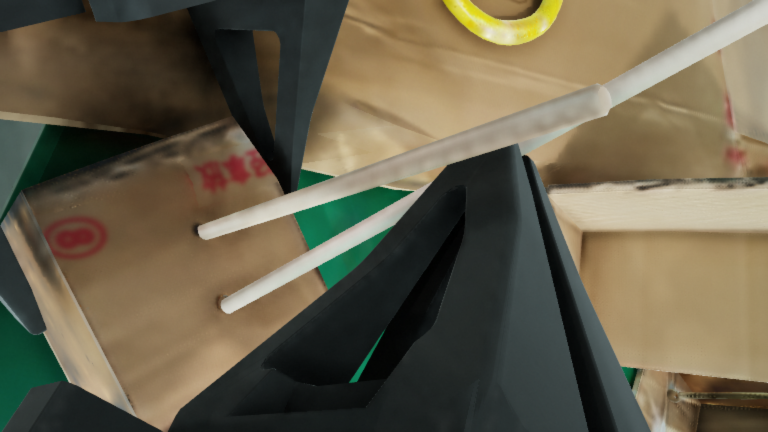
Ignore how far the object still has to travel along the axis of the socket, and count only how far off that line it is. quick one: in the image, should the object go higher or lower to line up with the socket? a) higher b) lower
a
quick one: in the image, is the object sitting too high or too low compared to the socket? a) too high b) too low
b
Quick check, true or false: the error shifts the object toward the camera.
True
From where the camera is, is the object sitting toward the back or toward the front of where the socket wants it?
front
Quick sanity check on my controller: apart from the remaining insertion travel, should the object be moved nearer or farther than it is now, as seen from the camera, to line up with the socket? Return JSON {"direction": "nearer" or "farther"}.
{"direction": "farther"}
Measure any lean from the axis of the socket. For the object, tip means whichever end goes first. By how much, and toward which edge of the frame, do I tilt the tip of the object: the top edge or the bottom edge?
15° toward the top edge
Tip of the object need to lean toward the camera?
No
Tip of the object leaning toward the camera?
Yes
